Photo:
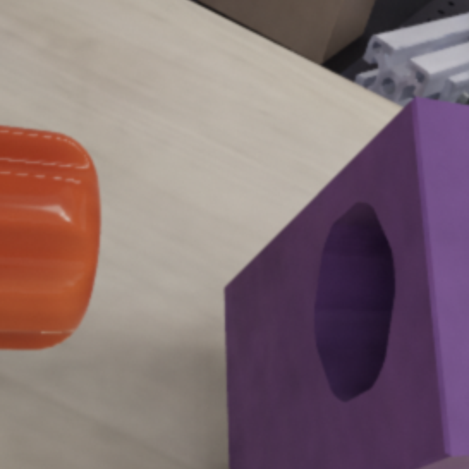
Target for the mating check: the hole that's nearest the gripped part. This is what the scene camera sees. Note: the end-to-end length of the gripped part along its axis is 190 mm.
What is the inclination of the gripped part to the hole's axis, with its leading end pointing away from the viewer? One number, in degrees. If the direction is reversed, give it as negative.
1
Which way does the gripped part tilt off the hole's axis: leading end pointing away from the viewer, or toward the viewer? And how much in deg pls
1° away
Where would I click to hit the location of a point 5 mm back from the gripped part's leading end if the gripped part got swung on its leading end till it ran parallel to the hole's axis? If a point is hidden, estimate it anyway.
[46, 240]
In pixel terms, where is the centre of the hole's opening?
[351, 301]
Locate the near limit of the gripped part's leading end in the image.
[105, 242]
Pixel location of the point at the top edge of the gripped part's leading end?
[93, 149]
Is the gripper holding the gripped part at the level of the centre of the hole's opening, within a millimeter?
No
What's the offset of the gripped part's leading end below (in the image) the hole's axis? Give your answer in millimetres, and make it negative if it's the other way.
-6
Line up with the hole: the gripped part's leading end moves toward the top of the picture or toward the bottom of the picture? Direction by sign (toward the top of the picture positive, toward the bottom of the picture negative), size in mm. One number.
-6
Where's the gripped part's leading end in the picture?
[85, 243]
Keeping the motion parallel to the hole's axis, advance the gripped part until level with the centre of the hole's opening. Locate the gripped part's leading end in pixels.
[368, 262]
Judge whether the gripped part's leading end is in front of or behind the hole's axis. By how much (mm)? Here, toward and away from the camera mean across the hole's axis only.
6 mm in front
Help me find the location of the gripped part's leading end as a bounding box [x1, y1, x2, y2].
[67, 149, 106, 336]
